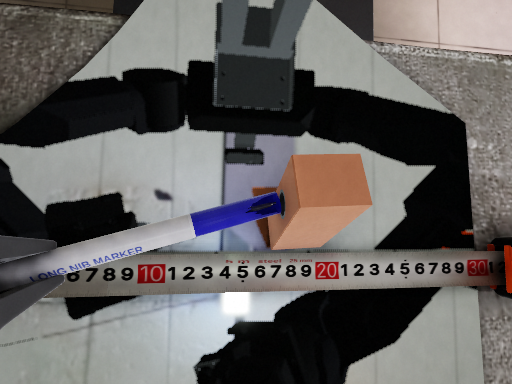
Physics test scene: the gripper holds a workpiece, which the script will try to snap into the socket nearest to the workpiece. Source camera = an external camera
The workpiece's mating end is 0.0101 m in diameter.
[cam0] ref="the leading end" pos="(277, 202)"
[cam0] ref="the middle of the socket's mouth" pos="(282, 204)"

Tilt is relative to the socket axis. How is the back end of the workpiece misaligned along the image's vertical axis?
Tilted down
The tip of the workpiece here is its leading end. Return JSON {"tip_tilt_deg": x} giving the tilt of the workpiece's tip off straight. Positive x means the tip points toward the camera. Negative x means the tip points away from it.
{"tip_tilt_deg": -6}
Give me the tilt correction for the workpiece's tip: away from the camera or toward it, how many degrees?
Toward the camera, 6°
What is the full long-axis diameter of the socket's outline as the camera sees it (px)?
24
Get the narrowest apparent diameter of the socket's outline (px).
5
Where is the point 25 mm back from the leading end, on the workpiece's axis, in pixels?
(223, 217)
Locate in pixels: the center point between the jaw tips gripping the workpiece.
(49, 263)
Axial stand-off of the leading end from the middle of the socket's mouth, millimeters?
2.6 mm
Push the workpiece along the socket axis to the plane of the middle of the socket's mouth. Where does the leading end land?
(282, 202)
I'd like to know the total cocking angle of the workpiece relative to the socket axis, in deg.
14
